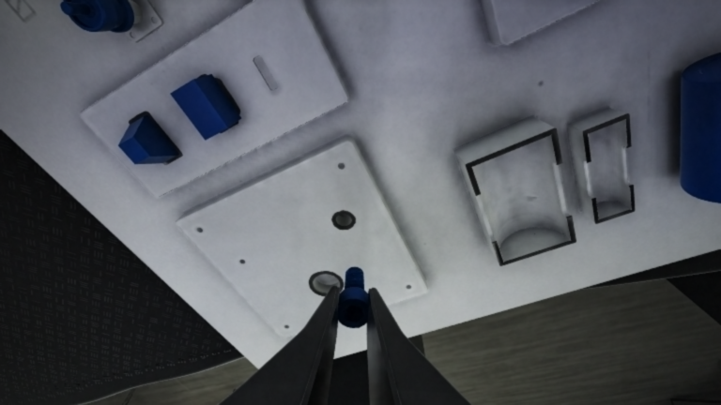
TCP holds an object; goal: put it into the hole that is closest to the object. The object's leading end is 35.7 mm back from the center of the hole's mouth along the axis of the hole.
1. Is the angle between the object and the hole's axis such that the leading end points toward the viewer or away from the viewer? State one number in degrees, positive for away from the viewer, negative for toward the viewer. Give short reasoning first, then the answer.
If it were straight, the object would be seen about 43° from end-on
It's seen about 30° from end-on
Its tail end leans 43 - 30 = 13° toward the viewer, so its leading end points away from the viewer
Answer: 13
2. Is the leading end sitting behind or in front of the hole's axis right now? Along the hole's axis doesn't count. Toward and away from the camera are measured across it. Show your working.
Leading end at (354, 274), hole at (343, 220)
Gap along the axis ≈ 35.7 mm
Pushed straight in, it lands at (357, 229)
Its miss has a component of 7.6 px away from the viewer
Scale that way ≈ 1.51 px/mm
Offset = 7.6 / 1.51 = 5.0 mm
Answer: Behind
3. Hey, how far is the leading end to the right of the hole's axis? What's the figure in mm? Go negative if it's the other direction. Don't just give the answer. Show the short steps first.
Leading end at (354, 274), hole at (343, 220)
Gap along the axis ≈ 35.7 mm
Pushed straight in, it lands at (357, 229)
Its miss has a component of 14.1 px to the right
Scale that way ≈ 1.82 px/mm
Offset = 14.1 / 1.82 = 7.7 mm
Answer: 7.7
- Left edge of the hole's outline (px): (335, 219)
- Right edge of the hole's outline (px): (351, 221)
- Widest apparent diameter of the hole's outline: 16 px
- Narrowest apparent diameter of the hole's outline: 13 px
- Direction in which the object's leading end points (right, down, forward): [0.00, -0.29, 0.96]
